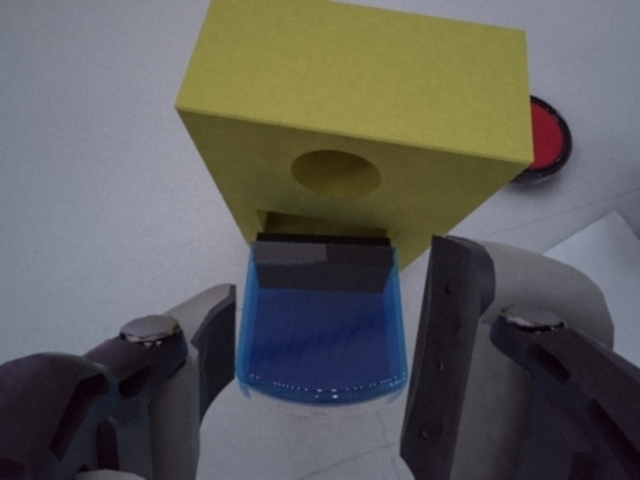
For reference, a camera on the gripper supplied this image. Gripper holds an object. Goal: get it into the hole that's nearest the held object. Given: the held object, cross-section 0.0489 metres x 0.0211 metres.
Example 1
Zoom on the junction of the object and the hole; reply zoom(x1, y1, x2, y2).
zoom(130, 80, 500, 450)
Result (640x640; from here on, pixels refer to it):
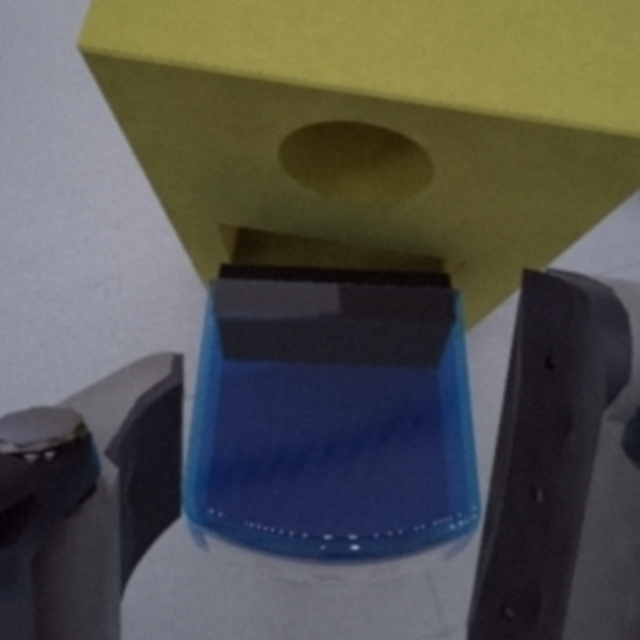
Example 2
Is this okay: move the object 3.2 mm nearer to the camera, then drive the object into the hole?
No. That move goes the wrong way. Swing the object's tail end 6° to the left and 24° further from the camera, pivoting on its leading end. Roll it 2° clockwise, as seen from its tail end. Shift the object 3.2 mm further from the camera. Then guide it straight in.
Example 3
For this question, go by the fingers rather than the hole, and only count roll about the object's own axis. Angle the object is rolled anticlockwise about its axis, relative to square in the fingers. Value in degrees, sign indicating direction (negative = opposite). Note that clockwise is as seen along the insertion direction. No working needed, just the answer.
0
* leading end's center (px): [333, 293]
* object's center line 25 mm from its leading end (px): [331, 395]
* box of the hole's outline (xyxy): [216, 222, 467, 295]
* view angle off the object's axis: 50°
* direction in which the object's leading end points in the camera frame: [0.02, -0.74, 0.67]
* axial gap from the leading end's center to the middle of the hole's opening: 8.3 mm
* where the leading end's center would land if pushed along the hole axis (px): [338, 257]
